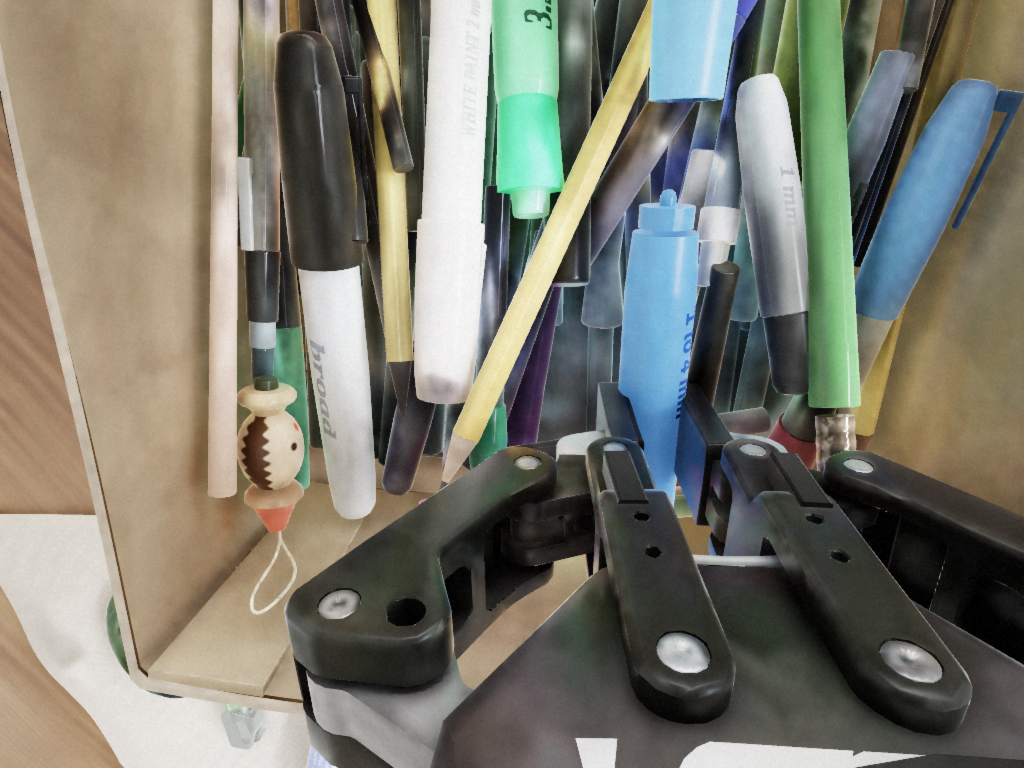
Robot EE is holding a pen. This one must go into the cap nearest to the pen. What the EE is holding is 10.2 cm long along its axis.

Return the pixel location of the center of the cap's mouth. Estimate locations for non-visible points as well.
[685, 100]

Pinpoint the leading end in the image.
[668, 189]

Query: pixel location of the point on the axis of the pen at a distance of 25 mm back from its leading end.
[660, 294]

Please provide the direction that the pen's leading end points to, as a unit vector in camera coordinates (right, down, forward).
[-0.01, -0.92, -0.38]

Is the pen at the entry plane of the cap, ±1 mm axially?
No

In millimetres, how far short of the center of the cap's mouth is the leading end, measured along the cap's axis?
19 mm

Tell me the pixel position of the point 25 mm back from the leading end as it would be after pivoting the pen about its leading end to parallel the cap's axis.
[660, 294]

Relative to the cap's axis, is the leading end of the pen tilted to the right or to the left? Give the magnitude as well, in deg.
0°

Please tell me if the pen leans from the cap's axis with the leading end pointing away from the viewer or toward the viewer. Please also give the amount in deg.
1° toward

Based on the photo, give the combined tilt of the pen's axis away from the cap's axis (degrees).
1
